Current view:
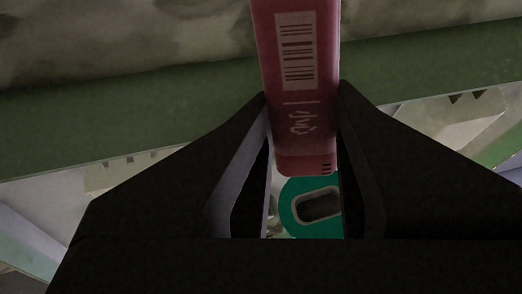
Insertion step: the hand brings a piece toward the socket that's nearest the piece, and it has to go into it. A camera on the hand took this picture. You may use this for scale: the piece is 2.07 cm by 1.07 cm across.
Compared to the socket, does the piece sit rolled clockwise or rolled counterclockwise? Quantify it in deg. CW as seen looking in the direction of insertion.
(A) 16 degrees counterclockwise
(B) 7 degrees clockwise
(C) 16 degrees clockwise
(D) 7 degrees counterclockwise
C
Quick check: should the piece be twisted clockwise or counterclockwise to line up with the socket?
counterclockwise
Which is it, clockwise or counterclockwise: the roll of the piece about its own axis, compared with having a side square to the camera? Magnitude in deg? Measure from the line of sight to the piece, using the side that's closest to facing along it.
2 degrees clockwise
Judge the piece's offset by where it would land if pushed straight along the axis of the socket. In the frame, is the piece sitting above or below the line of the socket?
Below
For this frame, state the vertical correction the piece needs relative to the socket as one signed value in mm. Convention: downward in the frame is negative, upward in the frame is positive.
+6.0 mm
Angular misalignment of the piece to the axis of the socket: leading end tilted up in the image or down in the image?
down
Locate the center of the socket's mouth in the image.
(318,205)
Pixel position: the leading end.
(306,166)
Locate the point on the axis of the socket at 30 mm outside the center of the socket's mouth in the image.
(317,189)
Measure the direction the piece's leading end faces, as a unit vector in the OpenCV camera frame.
[0.12, 0.59, 0.80]
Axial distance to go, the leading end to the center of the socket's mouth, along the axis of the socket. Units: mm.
Unclear when looking along the axis: probably 69 to 93 mm. A side view would settle it.
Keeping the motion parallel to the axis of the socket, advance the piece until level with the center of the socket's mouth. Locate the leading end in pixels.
(312,216)
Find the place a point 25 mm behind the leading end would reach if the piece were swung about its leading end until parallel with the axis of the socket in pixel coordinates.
(303,140)
